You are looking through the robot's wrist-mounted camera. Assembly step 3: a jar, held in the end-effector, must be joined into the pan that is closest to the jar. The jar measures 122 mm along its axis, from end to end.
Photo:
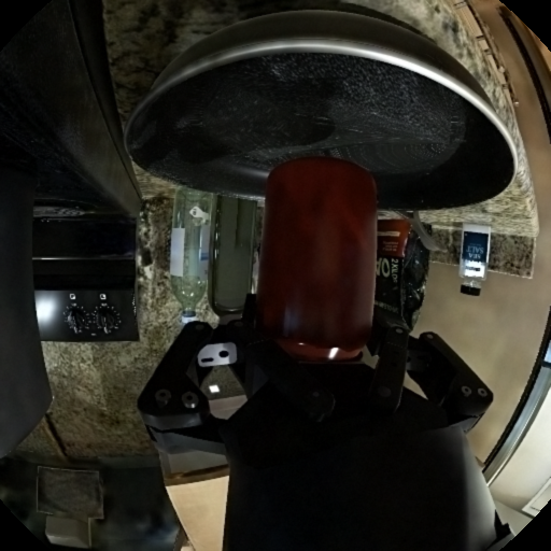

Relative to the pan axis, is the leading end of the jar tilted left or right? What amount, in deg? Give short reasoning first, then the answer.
Leading end at (321, 180)
50 mm back along its center line: (318, 254)
If it were straight, that would be at (316, 255)
The difference has a component of 1.9 px right
At about 1.56 px/mm, that's 1.9 / 1.56 = 1.2 mm
Its tail end leans asin(1.2 / 50) = 1° that way, so its leading end points left
Answer: Left, 1°

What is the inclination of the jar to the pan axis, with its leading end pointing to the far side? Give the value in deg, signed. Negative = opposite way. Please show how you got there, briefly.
If it were straight, the jar would be seen about 75° from end-on
It's seen about 64° from end-on
Its tail end leans 75 - 64 = 11° to the near side, so its leading end points to the far side
Answer: 11

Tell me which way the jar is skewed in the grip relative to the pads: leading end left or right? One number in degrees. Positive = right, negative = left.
0

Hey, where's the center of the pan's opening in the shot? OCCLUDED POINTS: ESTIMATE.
(319, 179)

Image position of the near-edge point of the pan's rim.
(320, 53)

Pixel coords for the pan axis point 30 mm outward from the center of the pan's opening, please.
(317, 218)

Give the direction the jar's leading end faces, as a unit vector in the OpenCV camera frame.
[0.08, -1.00, 0.05]

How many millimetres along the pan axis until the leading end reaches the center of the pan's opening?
6.8 mm

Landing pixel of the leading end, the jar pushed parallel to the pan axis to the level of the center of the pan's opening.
(321, 171)
